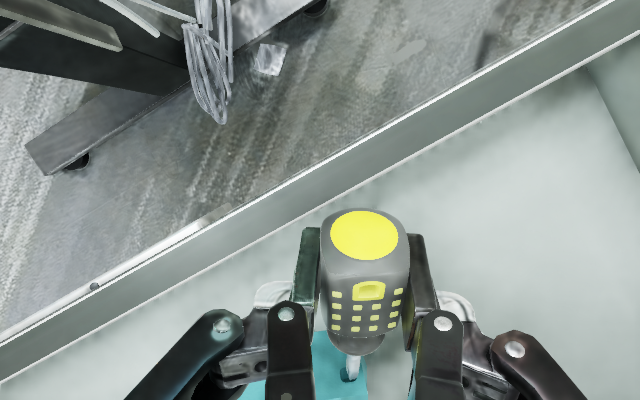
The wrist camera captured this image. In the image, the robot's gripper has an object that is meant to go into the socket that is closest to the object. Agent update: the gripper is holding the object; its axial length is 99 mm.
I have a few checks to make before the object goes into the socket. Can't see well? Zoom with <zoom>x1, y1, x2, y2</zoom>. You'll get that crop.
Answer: <zoom>280, 300, 380, 400</zoom>
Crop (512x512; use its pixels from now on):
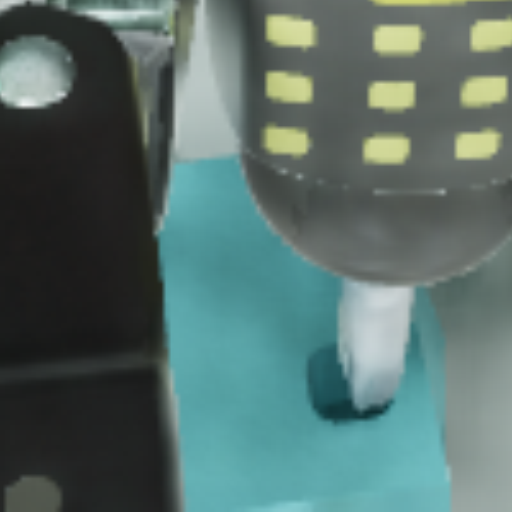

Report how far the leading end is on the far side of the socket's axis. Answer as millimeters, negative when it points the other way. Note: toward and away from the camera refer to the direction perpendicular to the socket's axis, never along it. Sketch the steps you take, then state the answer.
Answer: Leading end at (367, 397), socket at (349, 381)
Gap along the axis ≈ 1.9 mm
Pushed straight in, it lands at (367, 407)
Its miss has a component of 26.4 px toward the camera
Scale that way ≈ 10.36 px/mm
Offset = 26.4 / 10.36 = 2.5 mm
Final answer: -2.5

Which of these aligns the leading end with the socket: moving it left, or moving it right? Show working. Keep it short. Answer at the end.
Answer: Leading end at (367, 397), socket at (349, 381)
Gap along the axis ≈ 1.9 mm
Pushed straight in, it lands at (367, 407)
Its miss has a component of 17.6 px right
Scale that way ≈ 10.94 px/mm
Offset = 17.6 / 10.94 = 1.6 mm
Final answer: left

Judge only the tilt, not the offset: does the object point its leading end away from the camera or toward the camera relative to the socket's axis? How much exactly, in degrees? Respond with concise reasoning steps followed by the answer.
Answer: If it were straight, the object would be seen about 28° from end-on
It's seen about 27° from end-on
Its tail end leans 28 - 27 = 1° toward the camera, so its leading end points away from the camera
Final answer: away, 1 deg

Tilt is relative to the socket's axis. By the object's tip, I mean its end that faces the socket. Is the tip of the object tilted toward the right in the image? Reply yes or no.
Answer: no

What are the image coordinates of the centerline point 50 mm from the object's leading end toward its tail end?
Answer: (394, 85)

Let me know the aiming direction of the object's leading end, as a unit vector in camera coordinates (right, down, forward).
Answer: [0.00, 0.73, 0.68]
